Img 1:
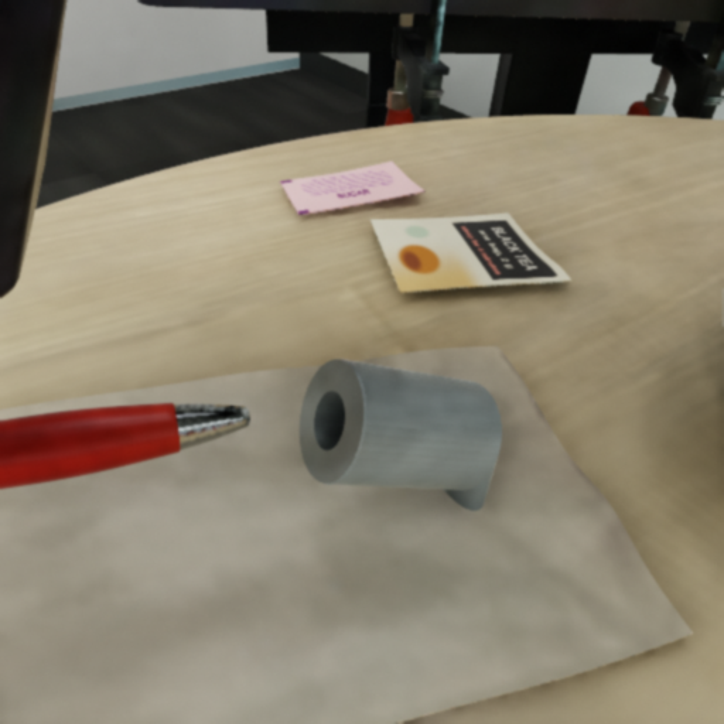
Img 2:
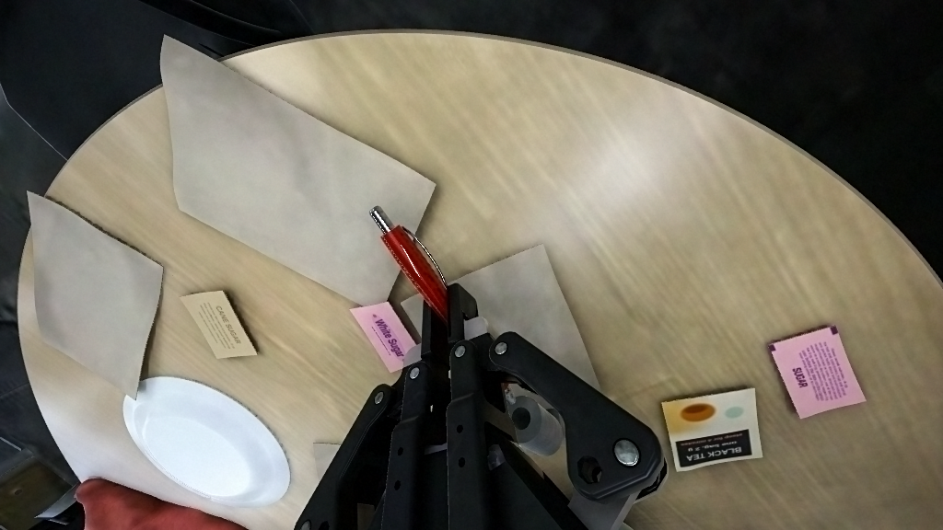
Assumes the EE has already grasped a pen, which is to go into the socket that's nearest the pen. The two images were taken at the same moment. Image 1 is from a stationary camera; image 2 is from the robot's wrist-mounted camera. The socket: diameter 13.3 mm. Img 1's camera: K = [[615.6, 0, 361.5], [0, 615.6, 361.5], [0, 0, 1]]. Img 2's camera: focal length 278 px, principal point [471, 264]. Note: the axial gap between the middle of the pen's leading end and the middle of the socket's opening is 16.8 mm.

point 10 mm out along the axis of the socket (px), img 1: [288, 416]
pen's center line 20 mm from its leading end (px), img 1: [151, 431]
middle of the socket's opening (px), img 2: [520, 418]
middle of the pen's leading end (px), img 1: [248, 416]
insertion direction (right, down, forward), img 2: [0.52, 0.61, 0.60]
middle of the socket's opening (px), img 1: [328, 420]
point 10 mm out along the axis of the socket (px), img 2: [514, 413]
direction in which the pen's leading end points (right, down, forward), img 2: [0.51, 0.80, 0.31]
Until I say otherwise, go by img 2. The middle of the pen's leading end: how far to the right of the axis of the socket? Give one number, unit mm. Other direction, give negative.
3
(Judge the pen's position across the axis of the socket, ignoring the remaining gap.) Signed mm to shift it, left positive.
3 mm
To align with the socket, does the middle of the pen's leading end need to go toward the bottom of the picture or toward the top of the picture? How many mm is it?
5 mm down
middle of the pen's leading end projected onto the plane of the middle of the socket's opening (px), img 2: [524, 409]
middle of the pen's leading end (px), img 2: [513, 401]
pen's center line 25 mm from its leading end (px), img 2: [493, 374]
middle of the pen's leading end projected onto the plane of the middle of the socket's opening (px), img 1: [316, 422]
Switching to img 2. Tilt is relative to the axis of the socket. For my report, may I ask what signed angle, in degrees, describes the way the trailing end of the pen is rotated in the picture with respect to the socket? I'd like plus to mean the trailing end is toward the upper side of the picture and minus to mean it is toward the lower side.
+20.0°
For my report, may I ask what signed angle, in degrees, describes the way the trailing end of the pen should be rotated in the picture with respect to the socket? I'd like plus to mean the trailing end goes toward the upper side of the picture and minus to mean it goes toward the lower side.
-20.0°
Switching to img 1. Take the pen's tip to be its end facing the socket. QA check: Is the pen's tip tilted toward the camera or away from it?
The tip is tilted 13.8° toward the camera.
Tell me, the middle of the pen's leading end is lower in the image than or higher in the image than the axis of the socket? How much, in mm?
1 mm lower
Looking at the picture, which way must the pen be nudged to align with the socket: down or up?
Up
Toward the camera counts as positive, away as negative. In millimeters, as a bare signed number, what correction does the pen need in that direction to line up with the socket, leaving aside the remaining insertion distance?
5
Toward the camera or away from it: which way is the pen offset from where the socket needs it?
Away
